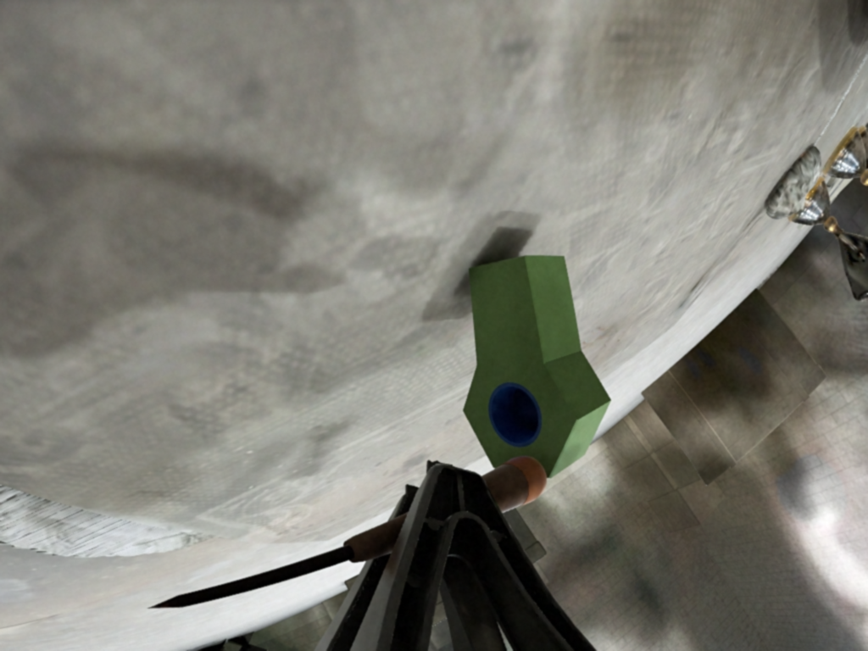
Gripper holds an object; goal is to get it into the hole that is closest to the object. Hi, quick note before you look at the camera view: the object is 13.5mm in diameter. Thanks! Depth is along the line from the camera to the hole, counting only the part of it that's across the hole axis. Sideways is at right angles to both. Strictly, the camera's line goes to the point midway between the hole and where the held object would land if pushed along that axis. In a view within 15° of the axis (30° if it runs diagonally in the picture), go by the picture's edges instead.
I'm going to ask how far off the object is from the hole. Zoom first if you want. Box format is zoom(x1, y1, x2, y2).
zoom(400, 350, 690, 640)
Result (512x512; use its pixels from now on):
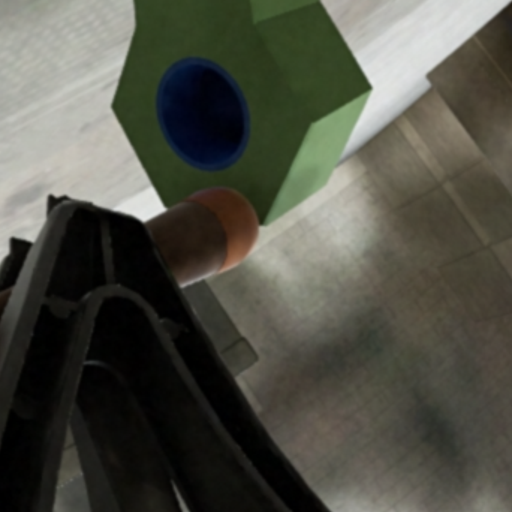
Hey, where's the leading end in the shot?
(231, 221)
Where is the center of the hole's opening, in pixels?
(201, 115)
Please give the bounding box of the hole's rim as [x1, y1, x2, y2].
[161, 64, 244, 164]
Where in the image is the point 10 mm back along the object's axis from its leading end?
(195, 238)
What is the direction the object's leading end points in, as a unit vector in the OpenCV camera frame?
[0.71, -0.01, 0.70]
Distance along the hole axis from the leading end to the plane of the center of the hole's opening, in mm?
8.1 mm
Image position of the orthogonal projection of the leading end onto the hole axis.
(171, 127)
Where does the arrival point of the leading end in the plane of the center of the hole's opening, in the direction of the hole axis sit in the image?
(258, 204)
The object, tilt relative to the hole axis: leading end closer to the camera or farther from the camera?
Farther
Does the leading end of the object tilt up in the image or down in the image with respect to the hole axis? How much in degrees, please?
4° down
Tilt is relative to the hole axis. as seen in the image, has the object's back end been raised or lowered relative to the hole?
it's been raised.
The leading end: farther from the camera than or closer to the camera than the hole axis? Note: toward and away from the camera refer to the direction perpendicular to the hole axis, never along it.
Closer
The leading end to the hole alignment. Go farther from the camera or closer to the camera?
Farther
